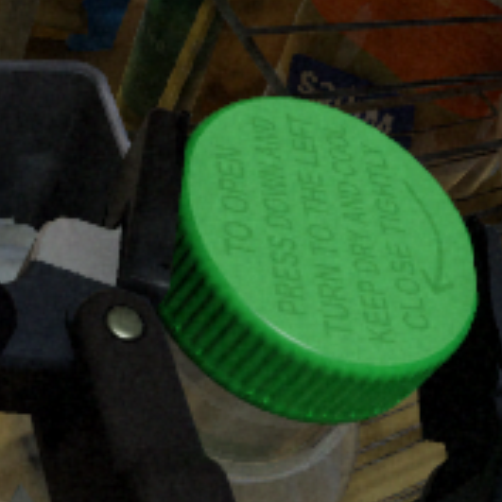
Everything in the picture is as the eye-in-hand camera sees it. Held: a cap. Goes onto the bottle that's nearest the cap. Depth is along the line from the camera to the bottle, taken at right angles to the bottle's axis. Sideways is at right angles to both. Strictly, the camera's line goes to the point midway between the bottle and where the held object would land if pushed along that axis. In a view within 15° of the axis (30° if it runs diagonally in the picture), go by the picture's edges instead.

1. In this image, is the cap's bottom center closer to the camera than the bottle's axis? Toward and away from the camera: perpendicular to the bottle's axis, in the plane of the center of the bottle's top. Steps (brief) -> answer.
Bottom at [293, 275], bottle at [267, 305]
Gap along the axis ≈ 8.3 mm
Pushed straight on, it lands at [275, 300]
Its miss has a component of 8.6 px farther from the camera
Scale that way ≈ 4.05 px/mm
Offset = 8.6 / 4.05 = 2.1 mm
=> No
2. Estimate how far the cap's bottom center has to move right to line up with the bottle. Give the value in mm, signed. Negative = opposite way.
-0.7
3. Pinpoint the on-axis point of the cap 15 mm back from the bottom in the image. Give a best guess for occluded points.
[335, 227]
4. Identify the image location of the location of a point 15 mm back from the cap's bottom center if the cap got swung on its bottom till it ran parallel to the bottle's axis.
[330, 224]
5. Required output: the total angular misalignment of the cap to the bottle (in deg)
4°
